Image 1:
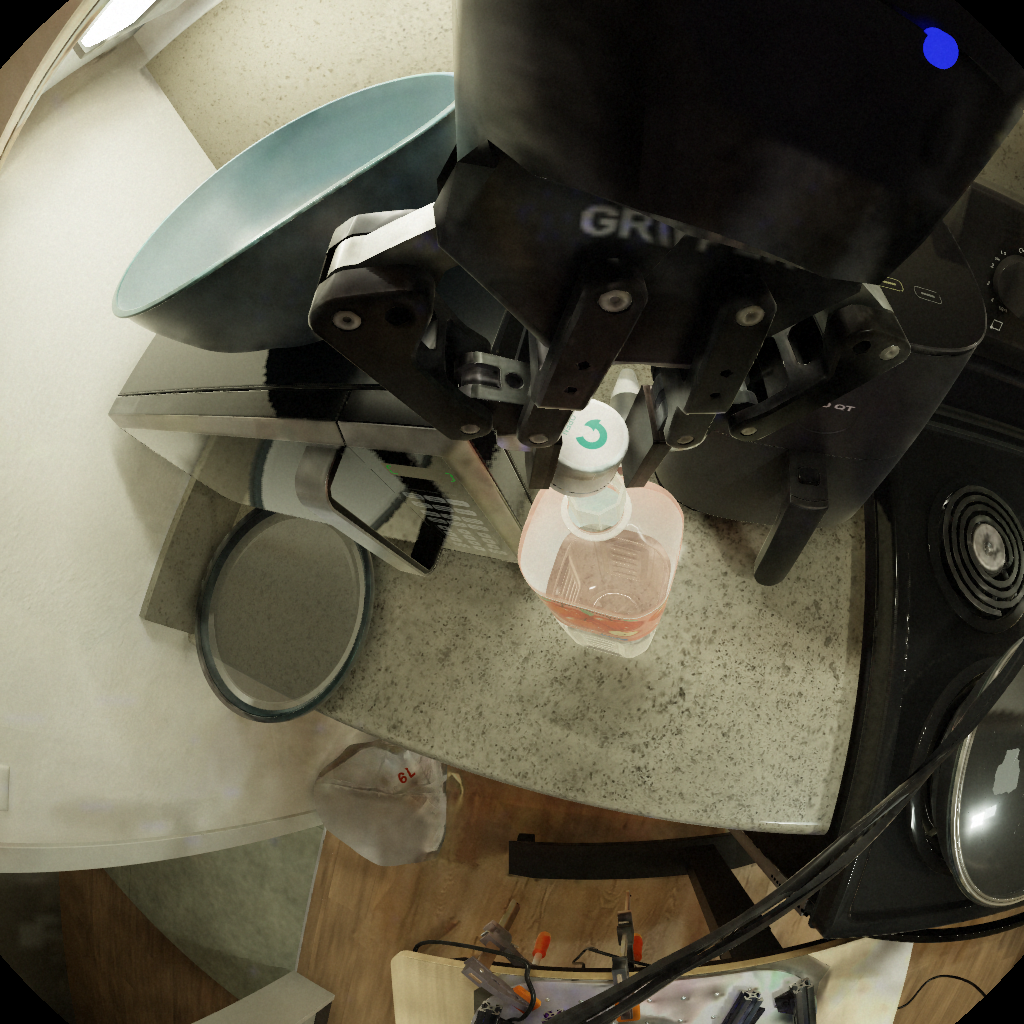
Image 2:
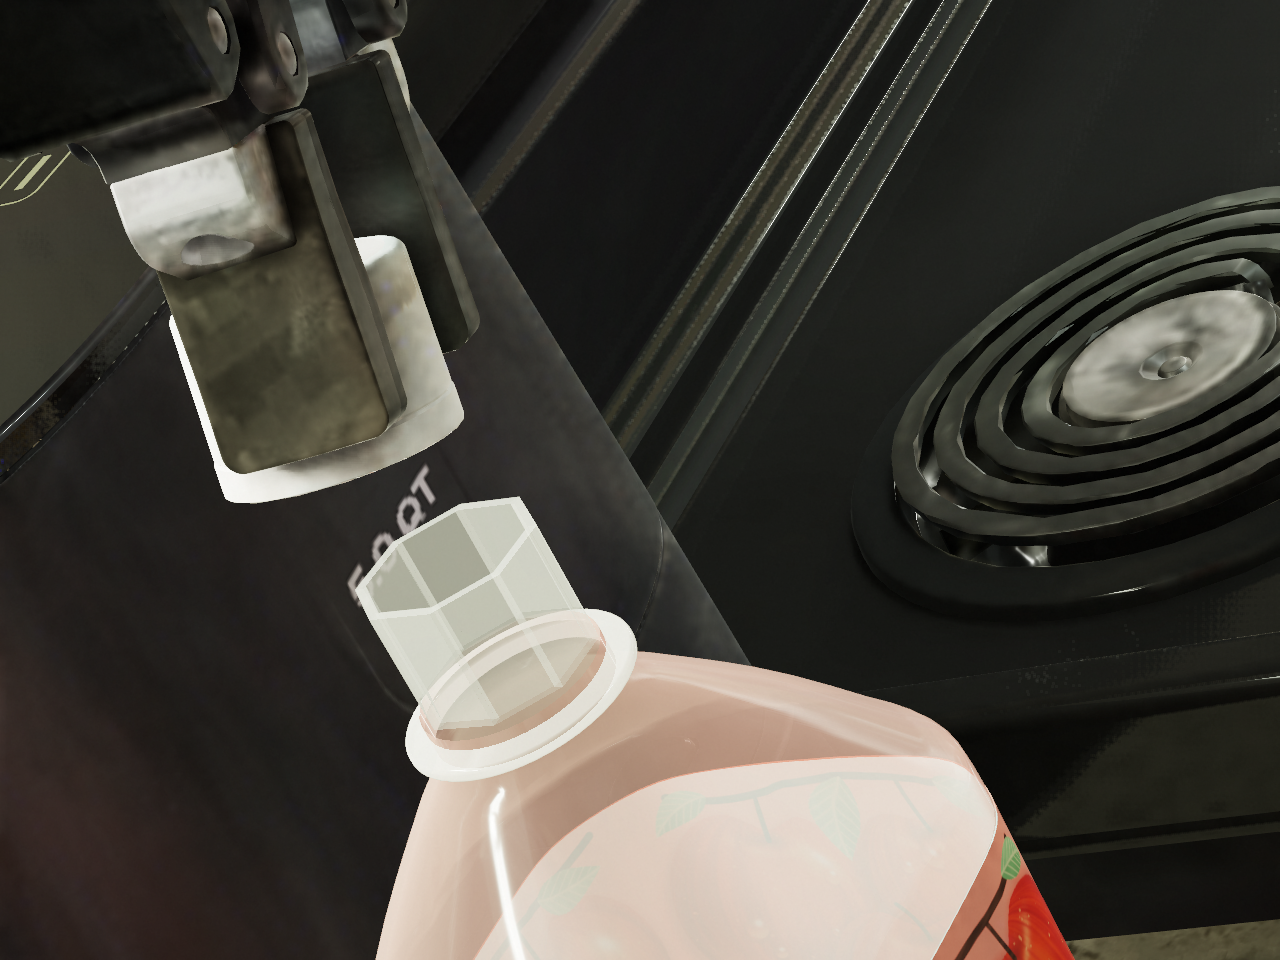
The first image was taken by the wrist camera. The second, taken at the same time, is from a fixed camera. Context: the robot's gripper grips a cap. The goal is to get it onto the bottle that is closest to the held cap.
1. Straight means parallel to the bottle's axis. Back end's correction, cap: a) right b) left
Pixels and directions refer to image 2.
b
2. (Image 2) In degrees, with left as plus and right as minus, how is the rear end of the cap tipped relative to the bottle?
-11°
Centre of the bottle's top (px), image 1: [595, 487]
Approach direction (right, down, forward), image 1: [0.23, 0.39, 0.89]
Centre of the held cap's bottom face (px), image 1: [576, 461]
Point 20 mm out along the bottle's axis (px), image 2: [370, 427]
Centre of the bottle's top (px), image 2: [445, 557]
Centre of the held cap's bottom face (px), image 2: [344, 456]
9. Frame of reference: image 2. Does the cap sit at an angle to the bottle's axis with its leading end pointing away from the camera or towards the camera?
Towards
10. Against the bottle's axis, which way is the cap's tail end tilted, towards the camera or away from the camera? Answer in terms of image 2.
Away
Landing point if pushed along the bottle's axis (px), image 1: [581, 484]
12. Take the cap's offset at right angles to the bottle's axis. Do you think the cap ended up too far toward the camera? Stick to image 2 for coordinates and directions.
Yes
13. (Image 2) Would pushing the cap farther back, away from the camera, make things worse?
No
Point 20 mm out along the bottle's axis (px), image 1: [592, 464]
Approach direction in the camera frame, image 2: [0.43, 0.79, 0.43]
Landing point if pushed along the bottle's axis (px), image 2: [421, 587]
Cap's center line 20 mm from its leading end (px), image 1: [585, 436]
